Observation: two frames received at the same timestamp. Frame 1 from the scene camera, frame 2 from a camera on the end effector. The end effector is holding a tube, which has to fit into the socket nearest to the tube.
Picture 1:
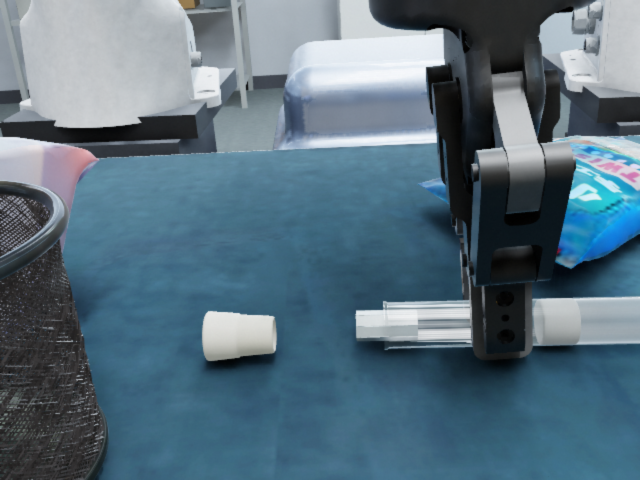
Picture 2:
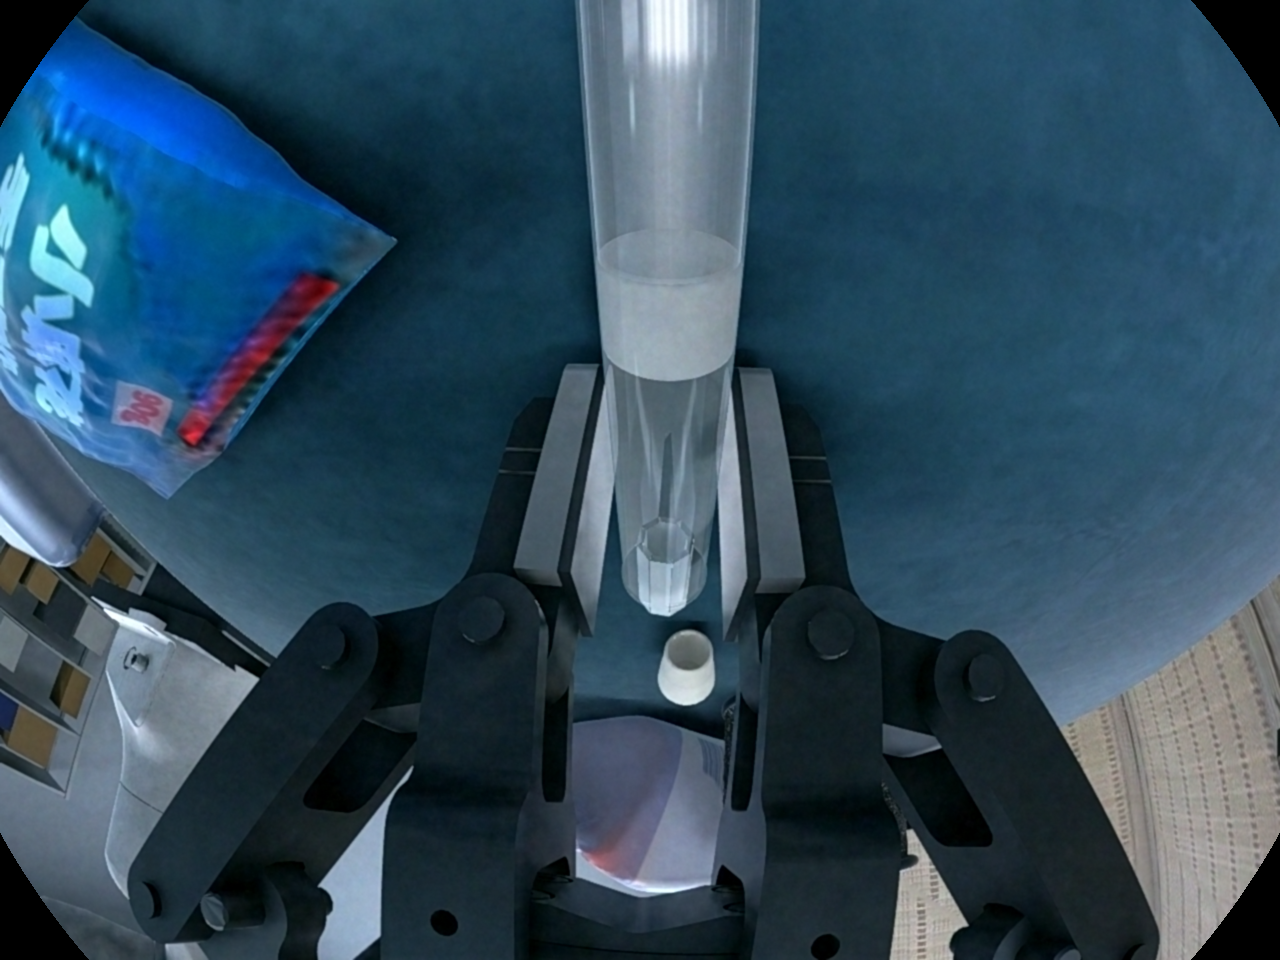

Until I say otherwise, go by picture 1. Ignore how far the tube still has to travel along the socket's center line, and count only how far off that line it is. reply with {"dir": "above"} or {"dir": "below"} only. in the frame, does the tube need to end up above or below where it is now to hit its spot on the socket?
{"dir": "below"}

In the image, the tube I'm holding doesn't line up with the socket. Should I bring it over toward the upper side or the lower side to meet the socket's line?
lower

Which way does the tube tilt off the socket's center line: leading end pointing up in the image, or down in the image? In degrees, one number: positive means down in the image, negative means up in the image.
-0.2

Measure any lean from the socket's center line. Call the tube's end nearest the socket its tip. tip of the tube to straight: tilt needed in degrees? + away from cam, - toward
-1.6°

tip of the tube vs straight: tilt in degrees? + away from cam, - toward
+1.6°

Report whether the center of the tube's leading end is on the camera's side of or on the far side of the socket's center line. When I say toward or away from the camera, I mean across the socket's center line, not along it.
Far side

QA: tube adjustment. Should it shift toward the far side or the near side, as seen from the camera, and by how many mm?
Near side, 7.0 mm
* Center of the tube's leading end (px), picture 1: (356, 326)
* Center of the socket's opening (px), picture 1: (274, 334)
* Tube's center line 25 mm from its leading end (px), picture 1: (418, 324)
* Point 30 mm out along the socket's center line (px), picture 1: (349, 332)
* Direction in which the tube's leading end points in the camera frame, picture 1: [-1.00, 0.03, 0.08]
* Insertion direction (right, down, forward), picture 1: [-1.00, 0.03, 0.05]
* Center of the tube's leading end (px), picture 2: (663, 594)
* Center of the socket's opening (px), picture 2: (688, 650)
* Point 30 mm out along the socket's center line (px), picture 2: (692, 605)
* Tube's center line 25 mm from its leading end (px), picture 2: (665, 537)
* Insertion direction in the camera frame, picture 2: [0.05, 0.66, 0.75]
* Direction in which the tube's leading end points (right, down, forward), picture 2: [0.03, 0.66, 0.75]
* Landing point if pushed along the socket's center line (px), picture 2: (665, 645)
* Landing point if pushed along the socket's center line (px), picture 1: (276, 328)

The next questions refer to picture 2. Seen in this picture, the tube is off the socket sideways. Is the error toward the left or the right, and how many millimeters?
Toward the left, 7.2 mm

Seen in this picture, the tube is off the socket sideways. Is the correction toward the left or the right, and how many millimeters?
Toward the right, 7.2 mm

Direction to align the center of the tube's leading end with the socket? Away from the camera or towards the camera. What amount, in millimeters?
1.6 mm towards
